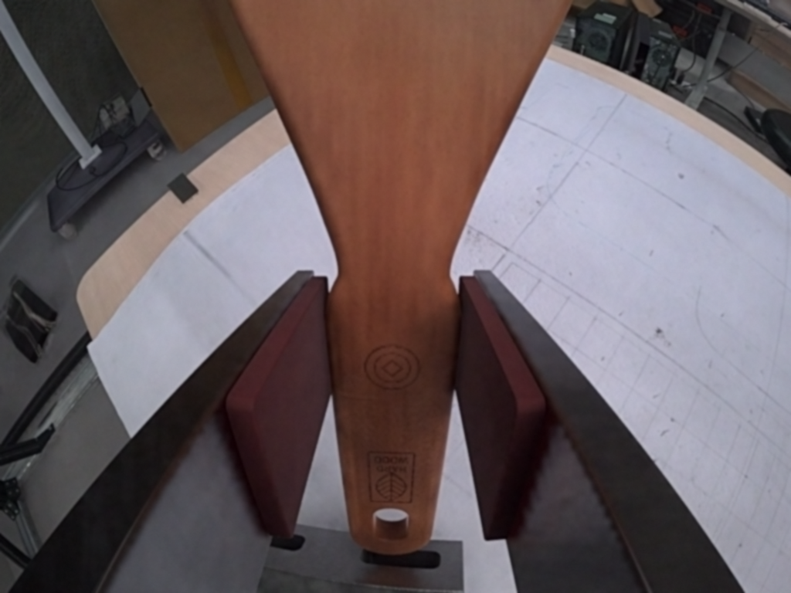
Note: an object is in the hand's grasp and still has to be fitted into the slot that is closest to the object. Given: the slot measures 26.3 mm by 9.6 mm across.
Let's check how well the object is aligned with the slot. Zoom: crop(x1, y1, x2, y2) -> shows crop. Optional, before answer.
crop(160, 263, 490, 593)
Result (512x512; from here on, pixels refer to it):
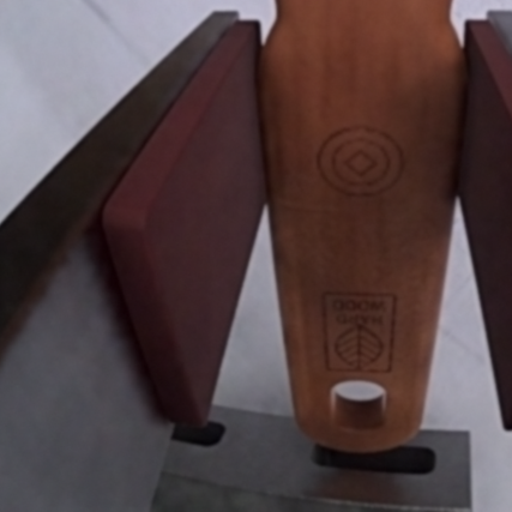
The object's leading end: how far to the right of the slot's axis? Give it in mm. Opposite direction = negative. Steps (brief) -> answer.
Leading end at [358, 439], slot at [373, 457]
Gap along the axis ≈ 3.2 mm
Pushed straight in, it lands at [358, 450]
Its miss has a component of 15.3 px left
Scale that way ≈ 4.72 px/mm
Offset = 15.3 / 4.72 = 3.2 mm
=> -3.2
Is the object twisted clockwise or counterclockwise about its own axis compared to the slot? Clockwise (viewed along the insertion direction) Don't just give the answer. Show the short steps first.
Across its leading end, its midline runs from [330, 438] to [386, 440]
Matched to the slot, that would run from [330, 436] to [386, 443]
So it's rolled about 6° counterclockwise
=> counterclockwise
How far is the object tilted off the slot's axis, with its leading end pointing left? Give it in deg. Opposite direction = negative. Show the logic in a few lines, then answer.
Leading end at [358, 439]
50 mm back along its center line: [360, 292]
If it were straight, that would be at [360, 228]
The difference has a component of 2.0 px right
At about 6.0 px/mm, that's 2.0 / 6.0 = 0.3 mm
Its tail end leans asin(0.3 / 50) = 0° that way
=> 0
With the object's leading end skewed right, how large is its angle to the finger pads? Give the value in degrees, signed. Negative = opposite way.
-1
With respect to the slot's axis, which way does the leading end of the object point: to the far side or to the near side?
far side
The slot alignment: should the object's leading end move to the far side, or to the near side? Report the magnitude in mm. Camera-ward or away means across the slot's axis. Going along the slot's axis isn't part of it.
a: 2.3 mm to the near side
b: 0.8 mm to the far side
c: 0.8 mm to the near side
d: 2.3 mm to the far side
a
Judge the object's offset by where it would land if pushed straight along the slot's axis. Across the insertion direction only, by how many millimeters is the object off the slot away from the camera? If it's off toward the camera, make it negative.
+2.3 mm
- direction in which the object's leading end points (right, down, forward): [-0.01, 0.90, 0.43]
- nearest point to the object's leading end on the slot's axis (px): [373, 446]
